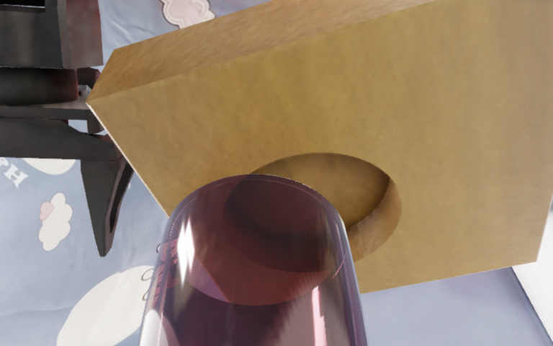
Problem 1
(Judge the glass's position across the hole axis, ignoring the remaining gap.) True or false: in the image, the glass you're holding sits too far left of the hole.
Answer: True
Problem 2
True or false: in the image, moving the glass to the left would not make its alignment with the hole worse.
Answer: False
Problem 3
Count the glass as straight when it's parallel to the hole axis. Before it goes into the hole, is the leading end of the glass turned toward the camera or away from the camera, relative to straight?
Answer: away
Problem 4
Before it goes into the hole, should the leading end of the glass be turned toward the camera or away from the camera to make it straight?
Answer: toward
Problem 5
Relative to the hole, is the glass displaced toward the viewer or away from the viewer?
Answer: Away from the viewer
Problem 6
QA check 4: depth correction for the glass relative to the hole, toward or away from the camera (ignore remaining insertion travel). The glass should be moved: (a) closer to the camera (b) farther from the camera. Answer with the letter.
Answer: a
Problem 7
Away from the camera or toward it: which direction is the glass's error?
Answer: Away from the camera.
